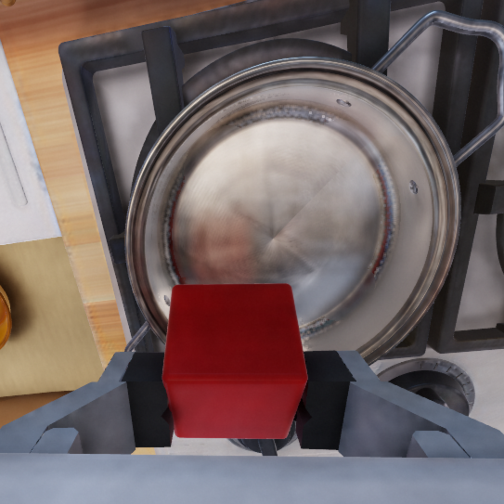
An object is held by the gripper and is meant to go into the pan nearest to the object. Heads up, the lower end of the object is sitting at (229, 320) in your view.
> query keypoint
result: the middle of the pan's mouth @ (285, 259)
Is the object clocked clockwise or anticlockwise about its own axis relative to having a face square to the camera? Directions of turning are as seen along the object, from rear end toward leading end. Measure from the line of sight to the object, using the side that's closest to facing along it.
Clockwise
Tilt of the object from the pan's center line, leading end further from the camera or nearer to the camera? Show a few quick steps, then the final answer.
Leading end at (229, 320)
20 mm back along its center line: (231, 381)
If it were straight, that would be at (231, 356)
The difference has a component of 28.5 px further from the camera
At about 3.61 px/mm, that's 28.5 / 3.61 = 7.9 mm
Its rear end leans asin(7.9 / 20) = 23° that way, so its leading end points nearer to the camera
=> Nearer
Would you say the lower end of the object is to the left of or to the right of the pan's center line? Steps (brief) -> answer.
Leading end at (229, 320), pan at (285, 259)
Gap along the axis ≈ 18.1 mm
Pushed straight in, it lands at (228, 297)
Its miss has a component of 63.8 px to the left
Scale that way ≈ 3.25 px/mm
Offset = 63.8 / 3.25 = 19.6 mm
=> Left
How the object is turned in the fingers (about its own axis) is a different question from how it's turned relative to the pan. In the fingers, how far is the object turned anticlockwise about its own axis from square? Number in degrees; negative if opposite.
-1
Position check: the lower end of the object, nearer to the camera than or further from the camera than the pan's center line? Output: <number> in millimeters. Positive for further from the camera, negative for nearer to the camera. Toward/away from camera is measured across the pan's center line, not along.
6.9
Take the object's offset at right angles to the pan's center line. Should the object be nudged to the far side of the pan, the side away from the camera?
No
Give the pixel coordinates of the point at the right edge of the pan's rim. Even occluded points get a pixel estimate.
(454, 209)
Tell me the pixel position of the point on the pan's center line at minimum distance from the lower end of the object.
(295, 278)
